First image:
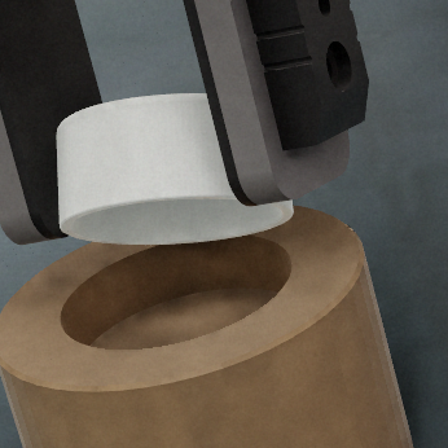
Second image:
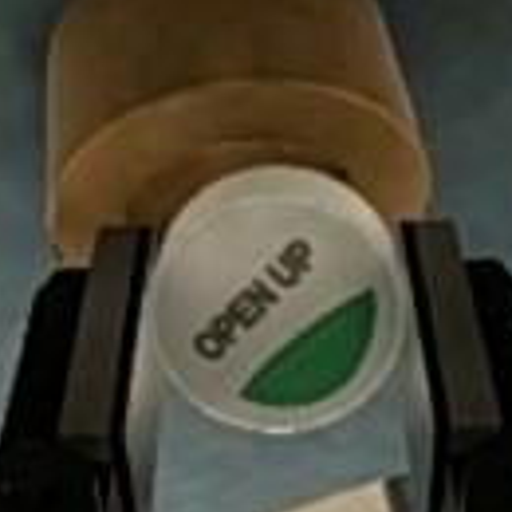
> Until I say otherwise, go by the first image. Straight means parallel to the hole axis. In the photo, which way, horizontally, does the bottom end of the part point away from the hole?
Left

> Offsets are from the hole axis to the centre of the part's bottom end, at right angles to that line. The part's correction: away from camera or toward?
Away from the camera.

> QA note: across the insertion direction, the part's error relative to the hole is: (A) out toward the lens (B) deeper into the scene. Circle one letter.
A

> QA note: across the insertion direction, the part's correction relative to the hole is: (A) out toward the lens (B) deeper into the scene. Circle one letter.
B

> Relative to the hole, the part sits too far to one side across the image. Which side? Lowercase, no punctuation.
right

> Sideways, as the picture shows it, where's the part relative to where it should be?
Too far right

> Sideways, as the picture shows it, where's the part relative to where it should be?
Too far right

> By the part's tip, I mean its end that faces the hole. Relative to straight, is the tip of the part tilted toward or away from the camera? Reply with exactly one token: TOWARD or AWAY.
TOWARD

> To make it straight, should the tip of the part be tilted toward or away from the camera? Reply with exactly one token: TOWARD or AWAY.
AWAY
